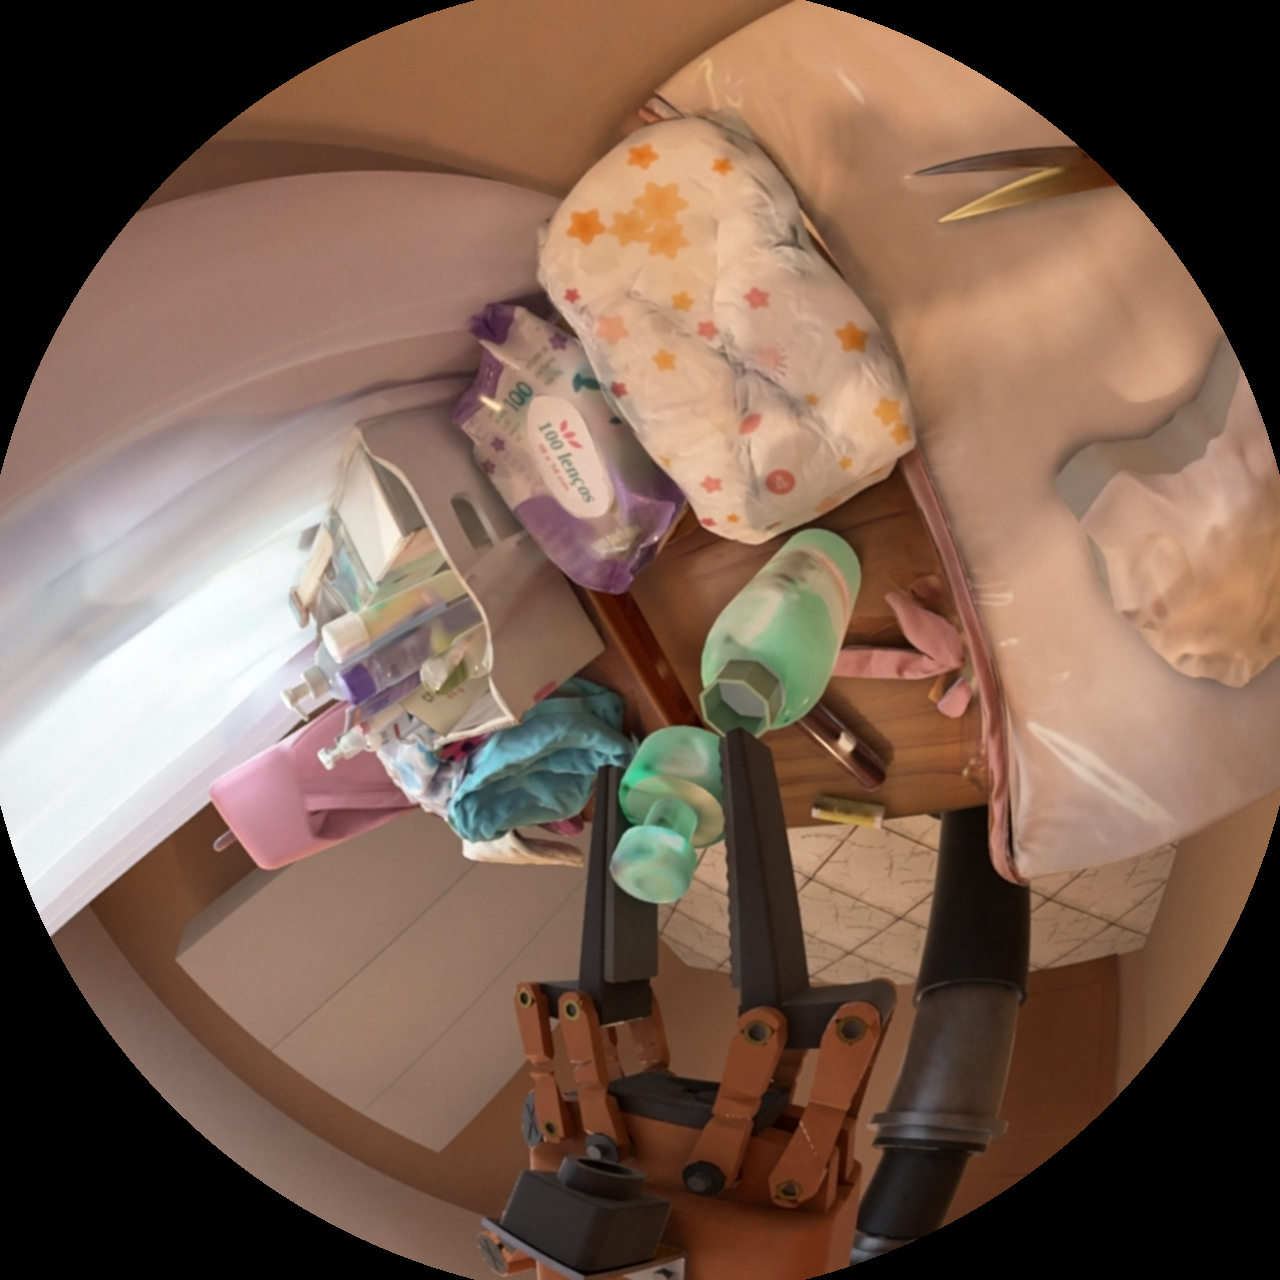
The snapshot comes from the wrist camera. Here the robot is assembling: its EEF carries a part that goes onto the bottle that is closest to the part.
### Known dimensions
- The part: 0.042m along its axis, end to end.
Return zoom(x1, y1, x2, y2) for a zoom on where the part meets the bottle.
zoom(470, 590, 830, 950)
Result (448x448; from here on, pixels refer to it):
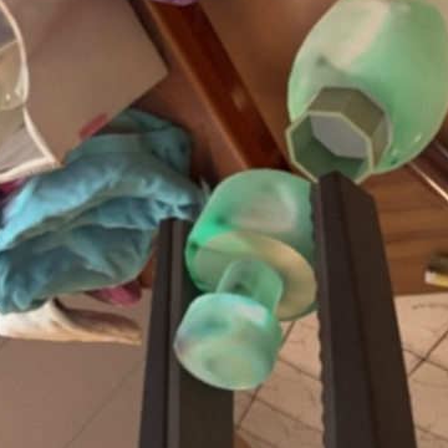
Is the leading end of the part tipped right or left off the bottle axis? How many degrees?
10 deg left
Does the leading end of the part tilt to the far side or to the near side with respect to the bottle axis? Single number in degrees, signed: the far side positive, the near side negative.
7
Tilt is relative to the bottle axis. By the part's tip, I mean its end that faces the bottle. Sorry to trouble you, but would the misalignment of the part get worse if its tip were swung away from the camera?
Yes
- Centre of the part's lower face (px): x=275, y=224
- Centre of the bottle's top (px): x=328, y=150
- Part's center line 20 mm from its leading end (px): x=252, y=285
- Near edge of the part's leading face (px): x=305, y=178
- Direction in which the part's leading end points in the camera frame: [0.33, -0.43, 0.84]
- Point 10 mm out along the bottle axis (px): x=315, y=171
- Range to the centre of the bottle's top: 16.3 cm
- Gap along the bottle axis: 0.0353 m
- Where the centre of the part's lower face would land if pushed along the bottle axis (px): x=330, y=144
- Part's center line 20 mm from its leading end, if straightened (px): x=233, y=282
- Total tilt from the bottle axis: 12 deg
